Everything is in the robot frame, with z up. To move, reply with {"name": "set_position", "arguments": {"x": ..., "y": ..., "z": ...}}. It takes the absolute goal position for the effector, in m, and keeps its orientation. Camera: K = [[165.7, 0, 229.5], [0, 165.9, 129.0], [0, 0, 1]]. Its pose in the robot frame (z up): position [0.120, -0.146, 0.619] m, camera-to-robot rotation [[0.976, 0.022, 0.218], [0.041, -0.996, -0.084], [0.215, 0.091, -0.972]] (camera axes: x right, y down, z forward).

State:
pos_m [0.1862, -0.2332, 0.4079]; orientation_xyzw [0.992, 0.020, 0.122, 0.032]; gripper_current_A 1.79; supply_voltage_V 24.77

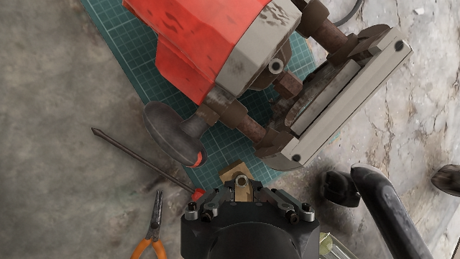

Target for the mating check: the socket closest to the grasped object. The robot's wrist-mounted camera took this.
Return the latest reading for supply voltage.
24.77 V
